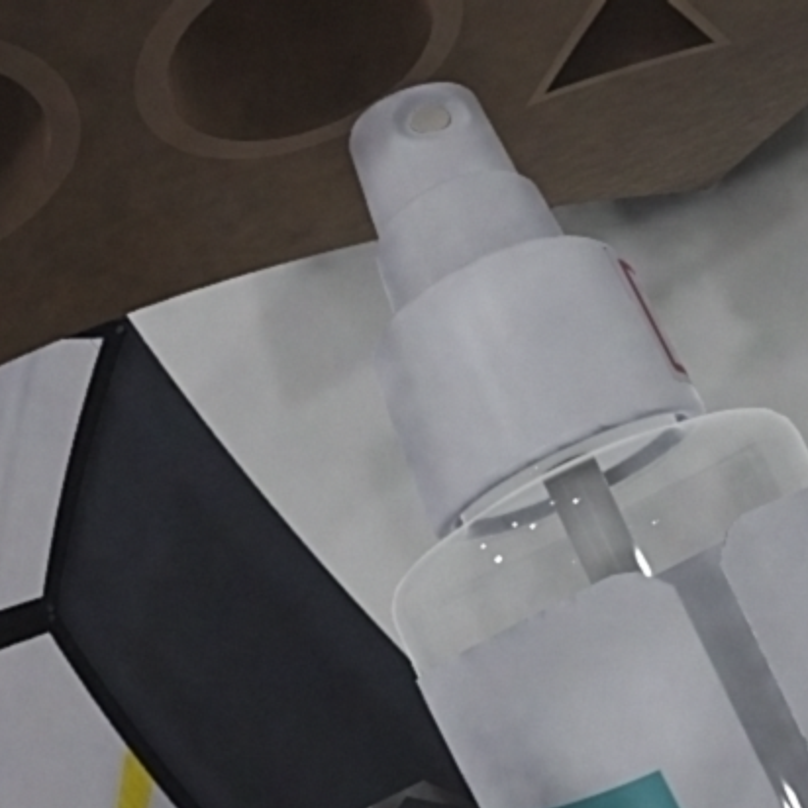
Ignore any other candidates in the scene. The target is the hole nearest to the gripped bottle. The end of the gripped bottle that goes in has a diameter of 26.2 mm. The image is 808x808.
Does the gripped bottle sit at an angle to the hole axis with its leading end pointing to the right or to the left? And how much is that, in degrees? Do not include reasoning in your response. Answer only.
left, 3°
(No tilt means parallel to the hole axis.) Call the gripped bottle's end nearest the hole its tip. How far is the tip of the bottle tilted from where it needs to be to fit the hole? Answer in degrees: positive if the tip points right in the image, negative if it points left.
-3°
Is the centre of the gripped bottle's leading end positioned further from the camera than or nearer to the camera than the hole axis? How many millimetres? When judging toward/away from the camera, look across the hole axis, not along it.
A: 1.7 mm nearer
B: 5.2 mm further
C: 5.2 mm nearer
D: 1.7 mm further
D
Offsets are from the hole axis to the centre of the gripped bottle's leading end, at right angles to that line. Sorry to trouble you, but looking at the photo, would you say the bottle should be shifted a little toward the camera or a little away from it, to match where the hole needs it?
toward
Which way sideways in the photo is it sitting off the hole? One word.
right
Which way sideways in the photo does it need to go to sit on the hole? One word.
left
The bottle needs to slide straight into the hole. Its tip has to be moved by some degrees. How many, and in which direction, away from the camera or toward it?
8 degrees, toward the camera.
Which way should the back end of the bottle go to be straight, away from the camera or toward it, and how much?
Away from the camera, 8 degrees.
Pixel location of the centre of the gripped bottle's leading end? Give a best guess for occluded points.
(412, 123)
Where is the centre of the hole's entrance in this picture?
(301, 57)
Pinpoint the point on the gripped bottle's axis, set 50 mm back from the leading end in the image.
(598, 533)
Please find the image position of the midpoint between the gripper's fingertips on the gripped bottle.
(783, 795)
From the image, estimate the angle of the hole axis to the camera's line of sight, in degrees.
49°
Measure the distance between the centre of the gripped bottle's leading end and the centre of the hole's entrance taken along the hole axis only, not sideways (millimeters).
14.1 mm
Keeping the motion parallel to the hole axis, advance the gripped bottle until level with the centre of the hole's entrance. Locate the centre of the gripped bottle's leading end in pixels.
(384, 37)
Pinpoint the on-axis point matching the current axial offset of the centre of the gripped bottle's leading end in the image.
(324, 146)
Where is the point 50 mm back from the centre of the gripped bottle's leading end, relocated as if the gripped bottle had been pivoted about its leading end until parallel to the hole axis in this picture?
(570, 549)
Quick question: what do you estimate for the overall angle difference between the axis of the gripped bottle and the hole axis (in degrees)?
9°
